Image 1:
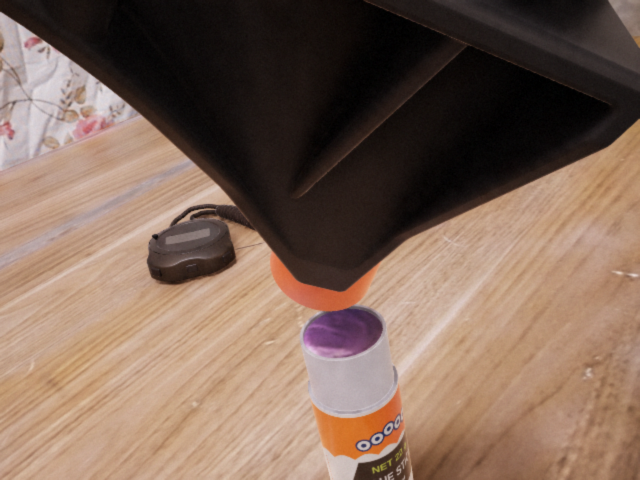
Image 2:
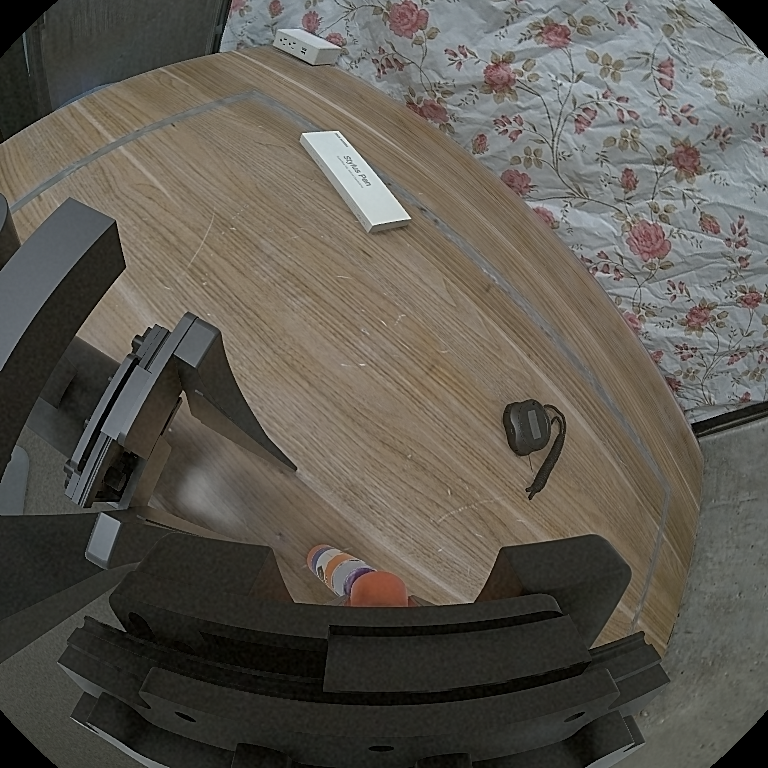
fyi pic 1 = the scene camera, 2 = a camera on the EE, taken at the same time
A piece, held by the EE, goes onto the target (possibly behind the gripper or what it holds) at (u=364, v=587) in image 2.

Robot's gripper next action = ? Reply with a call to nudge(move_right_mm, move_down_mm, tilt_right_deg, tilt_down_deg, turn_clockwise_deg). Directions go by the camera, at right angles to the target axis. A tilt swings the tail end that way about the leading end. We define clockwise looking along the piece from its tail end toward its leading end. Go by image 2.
nudge(0.2, 2.2, 20, -22, 0)
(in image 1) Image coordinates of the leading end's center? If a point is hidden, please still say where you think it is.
(321, 266)
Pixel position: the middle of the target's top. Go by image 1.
(342, 330)
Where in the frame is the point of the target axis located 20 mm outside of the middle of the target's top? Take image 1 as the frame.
(330, 270)
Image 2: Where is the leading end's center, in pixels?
(378, 592)
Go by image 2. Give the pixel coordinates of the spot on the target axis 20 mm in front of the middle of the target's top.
(378, 596)
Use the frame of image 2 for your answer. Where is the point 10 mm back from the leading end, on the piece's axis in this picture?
(378, 605)
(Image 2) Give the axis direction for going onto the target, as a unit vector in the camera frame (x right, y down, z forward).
[-0.39, 0.31, 0.87]
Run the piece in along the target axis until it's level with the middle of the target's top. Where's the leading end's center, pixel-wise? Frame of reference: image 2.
(363, 583)
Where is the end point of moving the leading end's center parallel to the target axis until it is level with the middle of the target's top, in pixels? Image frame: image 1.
(334, 331)
